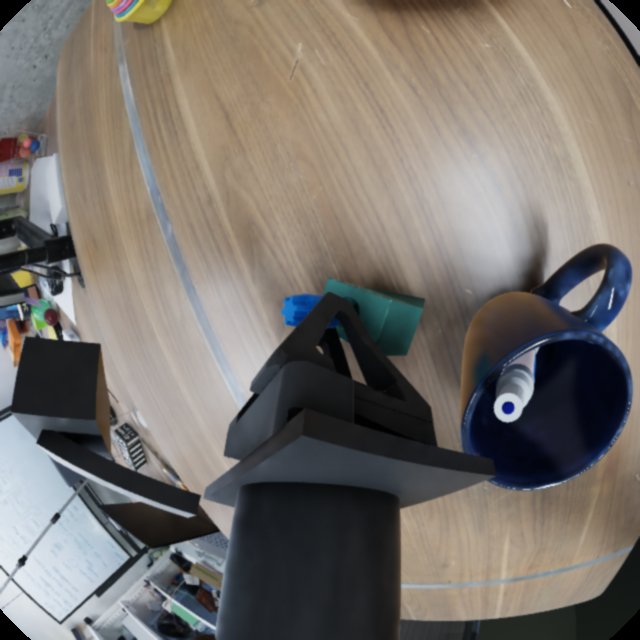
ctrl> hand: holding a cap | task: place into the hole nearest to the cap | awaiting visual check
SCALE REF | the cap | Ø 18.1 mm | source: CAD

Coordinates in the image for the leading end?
(332, 312)
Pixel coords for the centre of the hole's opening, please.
(346, 312)
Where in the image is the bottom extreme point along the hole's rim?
(343, 329)
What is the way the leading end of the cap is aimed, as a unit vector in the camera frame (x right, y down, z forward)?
[0.79, 0.02, 0.61]
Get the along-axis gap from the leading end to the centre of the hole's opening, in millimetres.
12 mm
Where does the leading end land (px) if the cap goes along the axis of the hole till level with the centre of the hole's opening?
(346, 314)
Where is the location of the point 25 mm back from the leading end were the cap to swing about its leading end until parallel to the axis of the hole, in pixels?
(297, 306)
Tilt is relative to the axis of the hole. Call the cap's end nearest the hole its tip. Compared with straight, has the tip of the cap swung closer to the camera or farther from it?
closer
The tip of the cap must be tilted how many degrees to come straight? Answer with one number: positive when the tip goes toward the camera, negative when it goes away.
-5°
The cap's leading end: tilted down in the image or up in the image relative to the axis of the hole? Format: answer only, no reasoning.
Up
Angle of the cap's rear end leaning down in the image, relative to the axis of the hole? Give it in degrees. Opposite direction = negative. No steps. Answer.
5
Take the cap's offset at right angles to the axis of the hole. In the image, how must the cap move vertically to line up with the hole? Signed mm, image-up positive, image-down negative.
+1 mm
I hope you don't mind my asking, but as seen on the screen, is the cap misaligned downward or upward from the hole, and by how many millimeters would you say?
Downward, 1 mm
